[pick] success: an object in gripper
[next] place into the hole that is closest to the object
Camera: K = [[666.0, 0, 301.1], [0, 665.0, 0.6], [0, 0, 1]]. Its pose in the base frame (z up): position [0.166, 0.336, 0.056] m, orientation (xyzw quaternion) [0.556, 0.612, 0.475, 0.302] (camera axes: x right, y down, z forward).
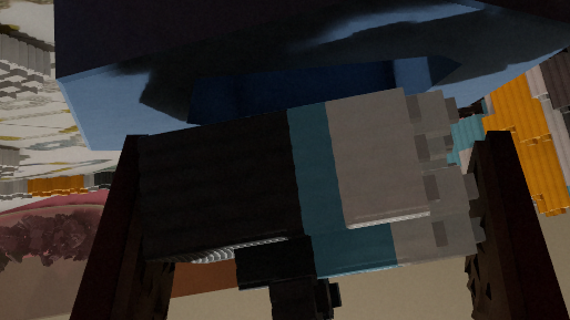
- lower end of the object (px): [313, 132]
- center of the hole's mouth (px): [317, 98]
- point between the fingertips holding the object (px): [318, 176]
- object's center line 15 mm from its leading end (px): [327, 222]
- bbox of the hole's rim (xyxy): [187, 56, 458, 128]
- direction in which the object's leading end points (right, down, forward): [-0.15, -0.91, 0.39]
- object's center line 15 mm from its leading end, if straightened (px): [328, 223]
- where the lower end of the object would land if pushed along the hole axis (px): [305, 88]
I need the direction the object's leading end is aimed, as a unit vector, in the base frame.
[0.03, 0.02, -1.00]
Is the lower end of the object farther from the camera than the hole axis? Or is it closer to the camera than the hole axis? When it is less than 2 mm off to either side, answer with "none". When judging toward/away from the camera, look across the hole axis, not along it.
closer
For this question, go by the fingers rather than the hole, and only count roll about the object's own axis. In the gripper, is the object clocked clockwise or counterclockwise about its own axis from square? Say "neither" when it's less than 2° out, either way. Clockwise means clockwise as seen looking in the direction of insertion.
counterclockwise
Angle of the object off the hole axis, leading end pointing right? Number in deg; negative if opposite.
1
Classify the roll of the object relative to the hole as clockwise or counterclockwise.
counterclockwise
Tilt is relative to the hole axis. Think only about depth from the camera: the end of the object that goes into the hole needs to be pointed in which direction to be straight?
Toward the camera
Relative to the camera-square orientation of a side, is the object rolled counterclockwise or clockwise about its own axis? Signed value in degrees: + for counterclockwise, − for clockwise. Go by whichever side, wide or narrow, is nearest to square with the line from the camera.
7
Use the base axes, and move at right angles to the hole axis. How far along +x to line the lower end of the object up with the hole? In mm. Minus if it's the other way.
8.3
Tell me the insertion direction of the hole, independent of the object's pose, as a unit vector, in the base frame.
[0.00, 0.00, -1.00]
